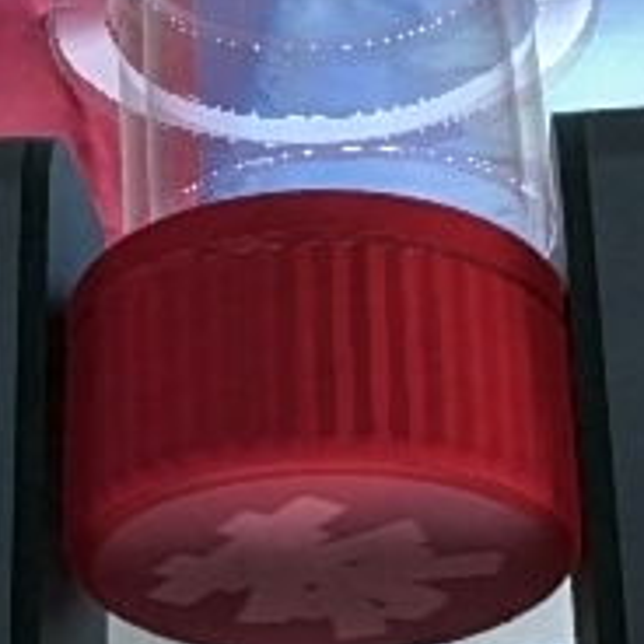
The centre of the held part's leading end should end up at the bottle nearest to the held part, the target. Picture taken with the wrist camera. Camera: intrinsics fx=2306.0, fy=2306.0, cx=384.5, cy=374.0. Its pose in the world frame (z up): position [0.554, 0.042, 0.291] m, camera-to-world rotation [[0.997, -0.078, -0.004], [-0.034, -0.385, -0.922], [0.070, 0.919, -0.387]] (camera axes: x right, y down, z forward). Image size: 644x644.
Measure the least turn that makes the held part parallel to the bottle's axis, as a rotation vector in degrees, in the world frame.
[5, 2, 0]

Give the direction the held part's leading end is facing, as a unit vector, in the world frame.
[0.04, -0.09, -1.00]

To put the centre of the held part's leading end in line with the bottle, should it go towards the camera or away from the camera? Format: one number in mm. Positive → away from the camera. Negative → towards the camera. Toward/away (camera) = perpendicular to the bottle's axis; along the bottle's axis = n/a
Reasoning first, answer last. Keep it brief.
Leading end at [319, 321], bottle at [343, 251]
Gap along the axis ≈ 2.3 mm
Pushed straight on, it lands at [316, 285]
Its miss has a component of 31.6 px away from the camera
Scale that way ≈ 7.4 px/mm
Offset = 31.6 / 7.4 = 4.3 mm
So: -4.3

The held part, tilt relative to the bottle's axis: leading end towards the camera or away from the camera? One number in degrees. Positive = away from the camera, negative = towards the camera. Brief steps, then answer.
If it were straight, the held part would be seen about 66° from end-on
It's seen about 61° from end-on
Its back end leans 66 - 61 = 5° towards the camera, so its leading end points away from the camera
So: 5

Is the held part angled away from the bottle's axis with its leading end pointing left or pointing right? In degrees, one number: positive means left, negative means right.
-2

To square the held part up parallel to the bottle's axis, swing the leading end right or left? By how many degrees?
2° left

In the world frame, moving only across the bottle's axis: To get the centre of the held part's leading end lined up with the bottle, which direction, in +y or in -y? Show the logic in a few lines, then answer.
Move right ≈ 1.7 mm, along [1.00, -0.03, 0.00]
Move away from the camera ≈ -4.3 mm, along [-0.03, -1.00, 0.00]
y: 1.7 × -0.03 + -4.3 × -1.0 = 4.2 mm
So: +y

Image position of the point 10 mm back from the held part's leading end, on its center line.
[321, 475]

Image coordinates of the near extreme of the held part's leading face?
[309, 185]

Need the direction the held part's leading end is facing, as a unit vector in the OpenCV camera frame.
[-0.03, -0.88, 0.47]

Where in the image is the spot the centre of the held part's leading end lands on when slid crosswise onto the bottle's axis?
[345, 288]

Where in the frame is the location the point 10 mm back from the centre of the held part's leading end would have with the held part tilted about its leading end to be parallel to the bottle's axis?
[329, 481]
